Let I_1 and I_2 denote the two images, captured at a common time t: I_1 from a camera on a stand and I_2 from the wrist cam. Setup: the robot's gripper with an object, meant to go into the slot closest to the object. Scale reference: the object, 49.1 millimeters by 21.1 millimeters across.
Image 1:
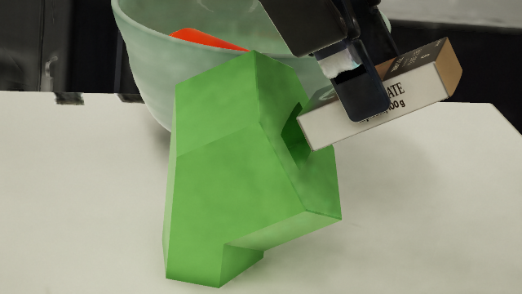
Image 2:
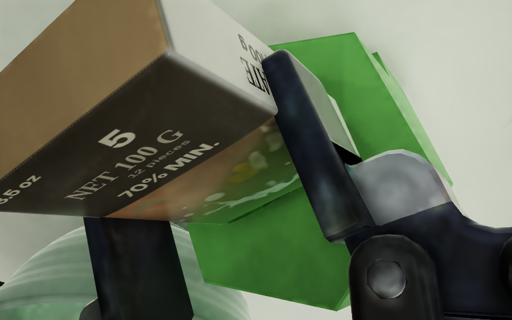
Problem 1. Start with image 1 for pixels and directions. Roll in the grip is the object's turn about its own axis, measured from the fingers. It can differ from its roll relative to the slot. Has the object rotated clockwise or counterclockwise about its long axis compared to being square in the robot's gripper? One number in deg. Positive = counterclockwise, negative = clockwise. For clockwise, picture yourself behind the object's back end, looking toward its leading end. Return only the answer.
-2
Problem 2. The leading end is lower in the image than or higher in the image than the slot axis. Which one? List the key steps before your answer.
Leading end at (314, 121), slot at (299, 135)
Gap along the axis ≈ 12.3 mm
Pushed straight in, it lands at (292, 130)
Its miss has a component of 7.0 px toward the top of the picture
Scale that way ≈ 1.98 px/mm
Offset = 7.0 / 1.98 = 3.5 mm
Final answer: Higher
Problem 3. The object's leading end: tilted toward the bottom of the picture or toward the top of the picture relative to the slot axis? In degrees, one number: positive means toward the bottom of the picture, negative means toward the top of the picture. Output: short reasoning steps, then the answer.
Leading end at (314, 121)
50 mm back along its center line: (404, 84)
If it were straight, that would be at (404, 83)
The difference has a component of 1.5 px toward the bottom of the picture
At about 2.05 px/mm, that's 1.5 / 2.05 = 0.7 mm
Its back end leans asin(0.7 / 50) = 1° that way, so its leading end points toward the top of the picture
Final answer: -1
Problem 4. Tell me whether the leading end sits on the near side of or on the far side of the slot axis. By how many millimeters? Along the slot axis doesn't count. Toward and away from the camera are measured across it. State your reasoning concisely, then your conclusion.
Image 1: leading end at (314, 121), slot at (299, 135)
Image 2: leading end at (275, 163), slot at (274, 164)
Let g be the gap along the axis, d the offset away from image 1's camera, and s the offset downward in image 1
s ≈ -3.5 mm
In image 1 it looks 9.7 mm out along the axis: 0.95 g + 0.31 d = 9.7
In image 2 it looks -0.3 mm out along the axis: 0.51 g + 0.75 d + 0.42 s = -0.3
Solving: g = 12.5 mm, d = -6.9 mm
Final answer: 6.9 mm to the near side
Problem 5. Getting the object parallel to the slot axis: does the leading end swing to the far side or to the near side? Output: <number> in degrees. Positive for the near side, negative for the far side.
0
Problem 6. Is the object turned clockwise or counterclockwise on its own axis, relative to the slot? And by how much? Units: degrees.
3 deg clockwise
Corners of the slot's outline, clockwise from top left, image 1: (298, 100), (317, 137), (300, 173), (279, 133)
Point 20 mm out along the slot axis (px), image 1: (334, 120)
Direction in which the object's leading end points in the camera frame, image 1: [-0.87, 0.35, 0.34]
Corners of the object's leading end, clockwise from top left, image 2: (206, 168), (334, 95), (361, 158), (222, 225)
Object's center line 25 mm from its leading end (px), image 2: (227, 148)
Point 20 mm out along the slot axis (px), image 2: (241, 154)
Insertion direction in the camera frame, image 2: [0.52, 0.15, 0.84]
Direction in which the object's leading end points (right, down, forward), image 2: [0.52, 0.16, 0.84]
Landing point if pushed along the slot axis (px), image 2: (293, 169)
